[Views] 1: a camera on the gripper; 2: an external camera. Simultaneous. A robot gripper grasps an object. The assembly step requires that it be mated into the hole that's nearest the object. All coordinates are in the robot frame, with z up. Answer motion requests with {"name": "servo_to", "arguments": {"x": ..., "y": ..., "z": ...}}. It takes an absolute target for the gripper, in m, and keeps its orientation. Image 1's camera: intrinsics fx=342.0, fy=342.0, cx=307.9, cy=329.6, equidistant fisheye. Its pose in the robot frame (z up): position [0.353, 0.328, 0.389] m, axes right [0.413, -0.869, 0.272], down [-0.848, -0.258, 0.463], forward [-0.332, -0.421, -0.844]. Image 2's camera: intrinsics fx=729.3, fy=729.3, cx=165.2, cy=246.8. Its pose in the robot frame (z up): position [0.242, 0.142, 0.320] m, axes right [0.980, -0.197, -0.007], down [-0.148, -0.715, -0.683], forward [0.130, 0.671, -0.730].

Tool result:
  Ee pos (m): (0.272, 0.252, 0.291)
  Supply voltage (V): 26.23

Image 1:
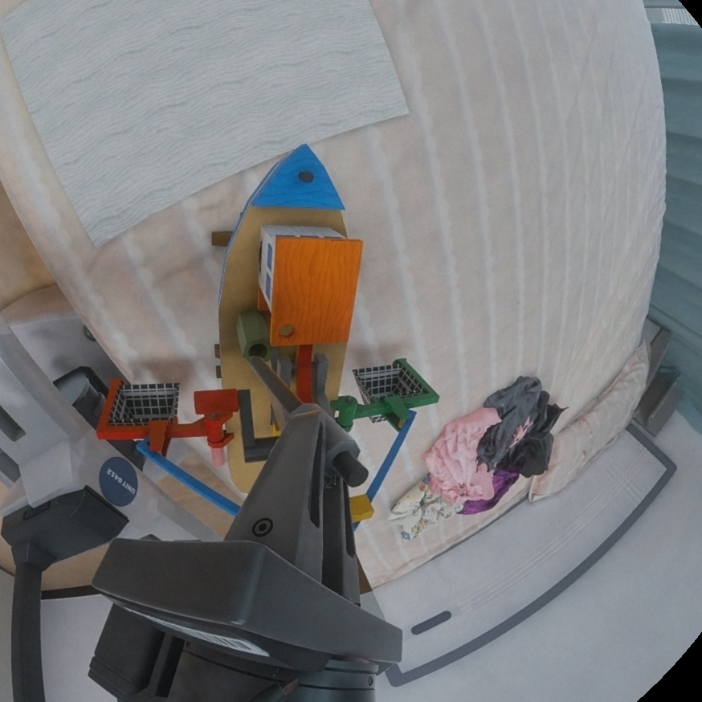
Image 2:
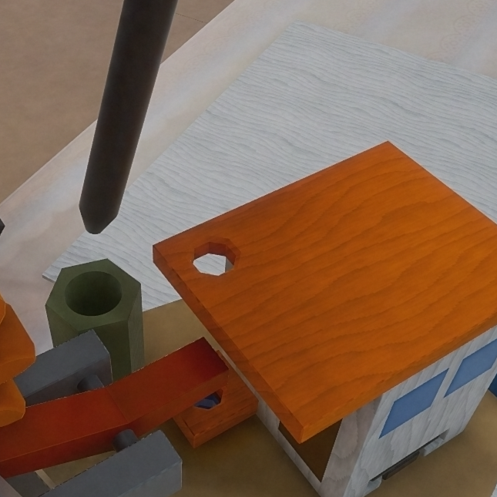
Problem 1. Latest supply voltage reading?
26.23 V

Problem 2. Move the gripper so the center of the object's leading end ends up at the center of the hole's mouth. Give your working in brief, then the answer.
Now at (0.272, 0.252, 0.291)
Move by (-0.002, -0.007, -0.015)
x: 0.272 - 0.002 = 0.270
y: 0.252 - 0.007 = 0.245
z: 0.291 - 0.015 = 0.276
Answer: {"name": "servo_to", "arguments": {"x": 0.270, "y": 0.245, "z": 0.276}}
